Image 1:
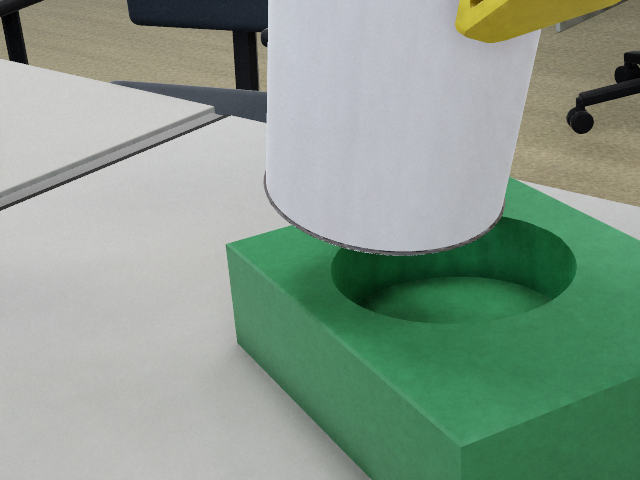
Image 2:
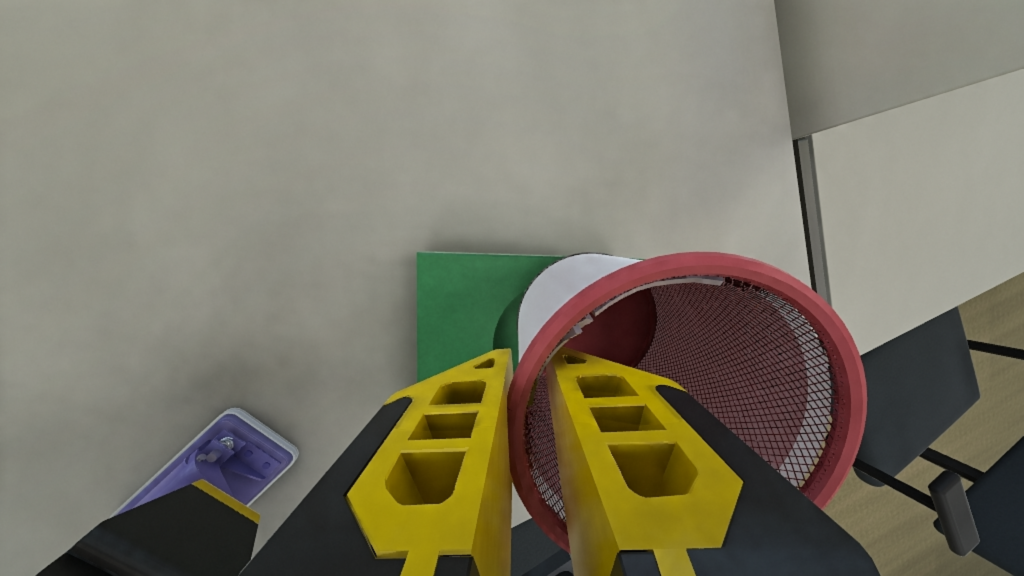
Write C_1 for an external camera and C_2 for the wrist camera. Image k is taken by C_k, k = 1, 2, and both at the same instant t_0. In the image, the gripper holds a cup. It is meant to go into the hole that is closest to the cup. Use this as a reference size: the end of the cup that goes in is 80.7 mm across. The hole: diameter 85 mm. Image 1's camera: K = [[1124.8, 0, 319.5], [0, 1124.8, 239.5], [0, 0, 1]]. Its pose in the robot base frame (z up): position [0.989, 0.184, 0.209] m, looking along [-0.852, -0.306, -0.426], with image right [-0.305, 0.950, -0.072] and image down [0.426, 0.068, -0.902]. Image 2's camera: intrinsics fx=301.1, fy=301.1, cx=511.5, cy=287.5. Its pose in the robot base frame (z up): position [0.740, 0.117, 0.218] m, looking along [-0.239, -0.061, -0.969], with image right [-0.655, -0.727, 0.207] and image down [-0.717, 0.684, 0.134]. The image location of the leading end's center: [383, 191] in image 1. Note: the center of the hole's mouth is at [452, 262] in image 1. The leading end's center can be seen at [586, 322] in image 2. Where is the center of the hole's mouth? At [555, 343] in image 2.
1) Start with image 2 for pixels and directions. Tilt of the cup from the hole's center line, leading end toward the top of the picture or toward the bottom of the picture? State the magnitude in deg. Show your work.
Leading end at [586, 322]
50 mm back along its center line: [618, 358]
If it were straight, that would be at [641, 352]
The difference has a component of 5.3 px toward the bottom of the picture
At about 2.34 px/mm, that's 5.3 / 2.34 = 2.3 mm
Its rear end leans asin(2.3 / 50) = 3° that way, so its leading end points toward the top of the picture
So: Up, 3°

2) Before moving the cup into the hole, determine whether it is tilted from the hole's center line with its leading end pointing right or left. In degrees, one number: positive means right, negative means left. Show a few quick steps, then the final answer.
Leading end at [586, 322]
50 mm back along its center line: [618, 358]
If it were straight, that would be at [641, 352]
The difference has a component of 21.5 px left
At about 2.2 px/mm, that's 21.5 / 2.2 = 9.8 mm
Its rear end leans asin(9.8 / 50) = 11° that way, so its leading end points right
So: 11

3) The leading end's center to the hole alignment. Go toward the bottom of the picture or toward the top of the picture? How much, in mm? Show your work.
Leading end at [586, 322], hole at [555, 343]
Gap along the axis ≈ 30.5 mm
Pushed straight in, it lands at [566, 311]
Its miss has a component of 31.4 px toward the top of the picture
Scale that way ≈ 1.45 px/mm
Offset = 31.4 / 1.45 = 21.7 mm
So: Down, 21.7 mm
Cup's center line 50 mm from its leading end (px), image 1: [399, 52]
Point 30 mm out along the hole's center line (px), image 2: [573, 359]
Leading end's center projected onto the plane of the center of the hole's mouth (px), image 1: [388, 272]

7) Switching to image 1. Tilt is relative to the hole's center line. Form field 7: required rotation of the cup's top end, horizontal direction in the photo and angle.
Left, 8°

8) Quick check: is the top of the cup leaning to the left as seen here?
No.
